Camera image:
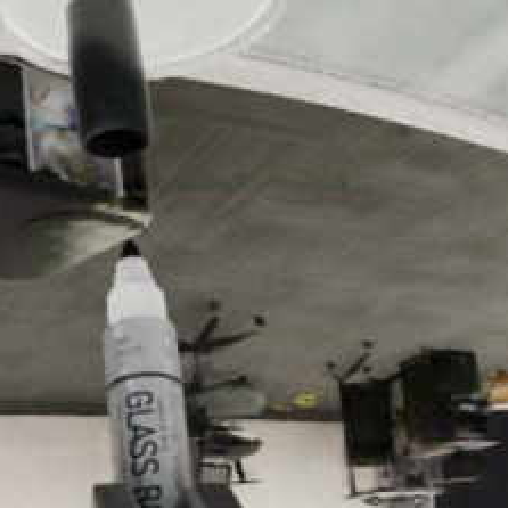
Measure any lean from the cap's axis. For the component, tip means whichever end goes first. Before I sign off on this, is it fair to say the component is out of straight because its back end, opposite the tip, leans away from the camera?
No
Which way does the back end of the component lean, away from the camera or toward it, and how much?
Toward the camera, 12.5 degrees.
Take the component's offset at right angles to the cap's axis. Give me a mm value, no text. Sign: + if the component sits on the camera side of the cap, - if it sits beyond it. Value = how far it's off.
-9.8
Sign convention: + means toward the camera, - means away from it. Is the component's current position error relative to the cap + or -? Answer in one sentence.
The error is -.
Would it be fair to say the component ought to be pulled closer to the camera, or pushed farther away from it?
pulled
